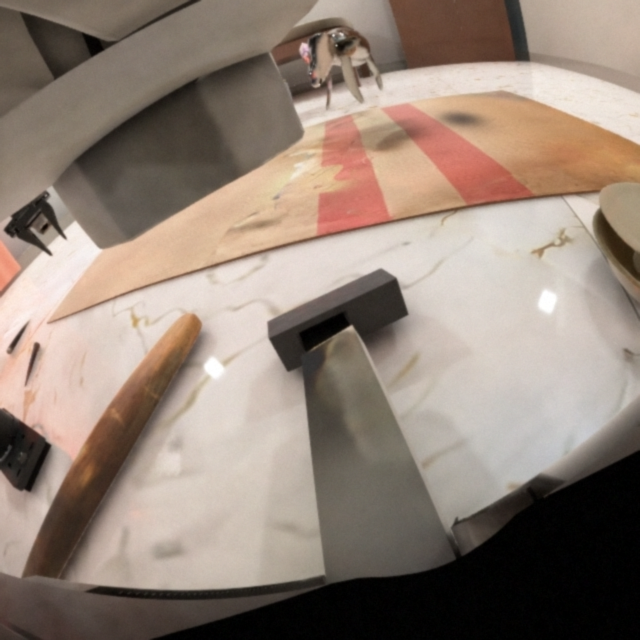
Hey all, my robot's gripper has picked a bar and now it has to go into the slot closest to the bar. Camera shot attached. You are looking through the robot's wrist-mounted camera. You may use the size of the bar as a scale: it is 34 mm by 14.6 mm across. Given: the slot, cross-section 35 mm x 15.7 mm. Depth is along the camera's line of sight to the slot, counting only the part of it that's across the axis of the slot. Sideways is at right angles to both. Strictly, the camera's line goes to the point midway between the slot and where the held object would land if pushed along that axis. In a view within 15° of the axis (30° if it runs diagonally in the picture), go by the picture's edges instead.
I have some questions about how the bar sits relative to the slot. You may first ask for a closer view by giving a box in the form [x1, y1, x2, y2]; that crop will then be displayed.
[190, 210, 510, 530]
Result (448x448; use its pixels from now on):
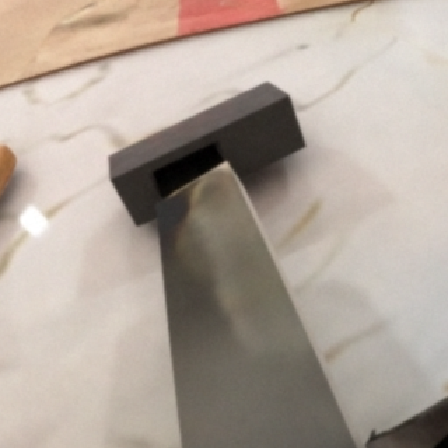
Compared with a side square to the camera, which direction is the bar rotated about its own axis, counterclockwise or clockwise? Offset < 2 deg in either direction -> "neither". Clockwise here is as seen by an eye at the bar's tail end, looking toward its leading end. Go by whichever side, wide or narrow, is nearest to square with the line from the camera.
counterclockwise
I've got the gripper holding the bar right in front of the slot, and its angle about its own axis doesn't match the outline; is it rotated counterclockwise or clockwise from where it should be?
It's rotated 9° counterclockwise from where it should be.
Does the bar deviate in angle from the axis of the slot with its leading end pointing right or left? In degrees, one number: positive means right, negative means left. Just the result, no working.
4
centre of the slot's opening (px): [189, 171]
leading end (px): [199, 195]
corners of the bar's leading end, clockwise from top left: [155, 203], [226, 160], [243, 187], [174, 228]
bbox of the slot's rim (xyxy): [147, 140, 230, 201]
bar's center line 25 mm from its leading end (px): [208, 227]
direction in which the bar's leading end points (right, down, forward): [-0.10, -0.38, 0.92]
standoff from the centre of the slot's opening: 24 mm
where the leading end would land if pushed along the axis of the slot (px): [188, 172]
